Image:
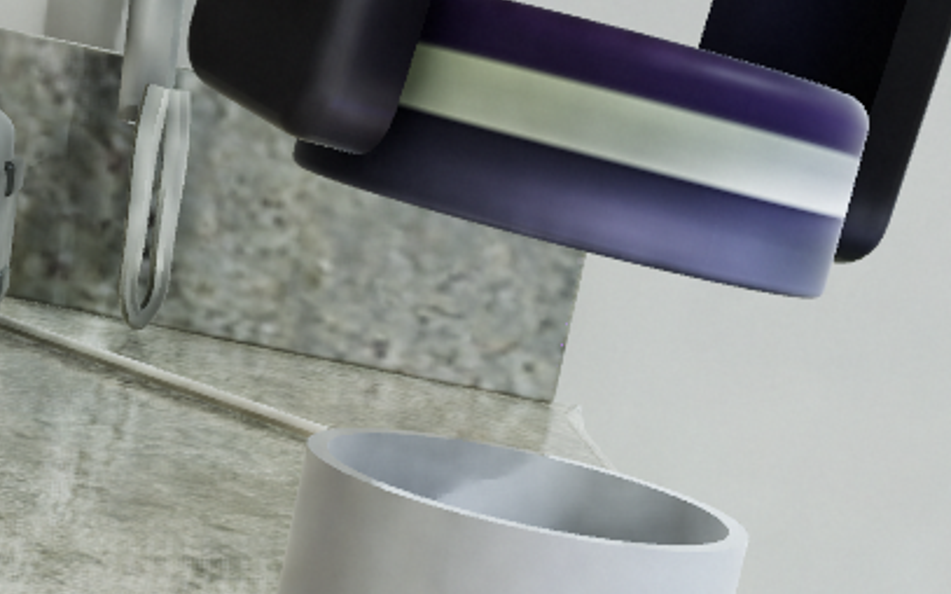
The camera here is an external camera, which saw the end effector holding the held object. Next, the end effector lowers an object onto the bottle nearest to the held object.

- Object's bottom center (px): (557, 230)
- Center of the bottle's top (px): (528, 486)
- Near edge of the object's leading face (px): (552, 244)
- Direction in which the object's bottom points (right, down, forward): [-0.25, 0.95, 0.19]
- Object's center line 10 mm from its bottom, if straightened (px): (586, 94)
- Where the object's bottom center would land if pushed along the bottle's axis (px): (501, 482)
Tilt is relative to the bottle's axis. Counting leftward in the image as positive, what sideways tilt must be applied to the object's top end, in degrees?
2.0°
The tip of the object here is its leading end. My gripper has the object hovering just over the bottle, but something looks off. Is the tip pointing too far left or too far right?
Too far left.
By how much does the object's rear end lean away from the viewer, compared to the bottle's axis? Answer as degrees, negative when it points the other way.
1.0
